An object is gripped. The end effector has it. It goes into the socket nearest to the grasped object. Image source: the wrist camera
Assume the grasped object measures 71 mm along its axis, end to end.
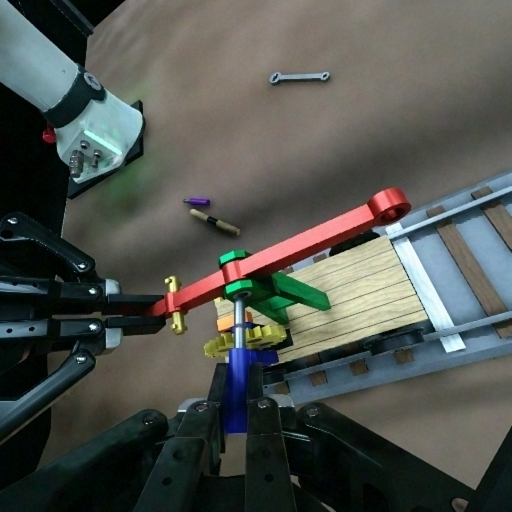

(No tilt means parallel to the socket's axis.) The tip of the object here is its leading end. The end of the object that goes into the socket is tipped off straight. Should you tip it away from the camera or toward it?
toward

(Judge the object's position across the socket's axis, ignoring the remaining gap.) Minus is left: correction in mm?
2 mm

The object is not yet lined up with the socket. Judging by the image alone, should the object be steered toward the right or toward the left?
Toward the right

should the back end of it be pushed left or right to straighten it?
right

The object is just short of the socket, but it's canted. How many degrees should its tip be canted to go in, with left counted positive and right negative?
+11°
